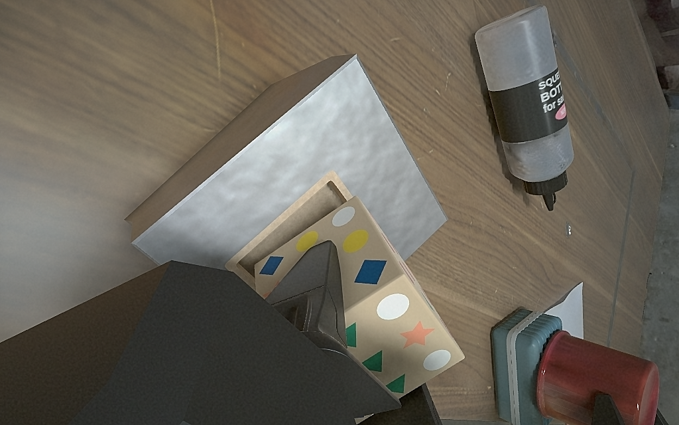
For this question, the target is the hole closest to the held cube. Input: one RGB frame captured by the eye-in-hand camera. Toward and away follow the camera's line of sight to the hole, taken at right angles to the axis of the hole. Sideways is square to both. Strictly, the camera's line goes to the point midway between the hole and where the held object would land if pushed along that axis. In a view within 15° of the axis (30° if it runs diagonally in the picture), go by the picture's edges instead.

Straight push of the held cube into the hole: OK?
Not yet. Tilt the held cube's tail end 15 deg right, pivoting on its leading end. Move the held cube 3.9 mm left and 4.6 mm closer to the camera. Then guide it straight in.
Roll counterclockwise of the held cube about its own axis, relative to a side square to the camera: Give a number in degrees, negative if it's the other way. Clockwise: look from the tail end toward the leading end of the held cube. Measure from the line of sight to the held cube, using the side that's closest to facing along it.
16
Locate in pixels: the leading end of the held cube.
[336, 267]
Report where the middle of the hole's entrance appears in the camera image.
[319, 260]
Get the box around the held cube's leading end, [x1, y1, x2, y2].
[253, 193, 410, 327]
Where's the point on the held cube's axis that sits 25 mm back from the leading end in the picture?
[350, 302]
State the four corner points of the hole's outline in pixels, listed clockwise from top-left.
[234, 265], [331, 179], [388, 256], [308, 332]
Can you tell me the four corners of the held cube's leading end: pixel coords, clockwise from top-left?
[253, 264], [356, 193], [410, 269], [321, 327]
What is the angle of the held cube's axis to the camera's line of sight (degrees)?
40
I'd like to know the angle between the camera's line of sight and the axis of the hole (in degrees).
35
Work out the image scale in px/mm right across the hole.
2.0
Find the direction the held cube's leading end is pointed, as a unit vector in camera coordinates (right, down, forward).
[-0.23, -0.48, 0.84]
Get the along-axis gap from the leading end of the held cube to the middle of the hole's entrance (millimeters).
8.0
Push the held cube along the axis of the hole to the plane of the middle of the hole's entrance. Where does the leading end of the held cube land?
[330, 260]
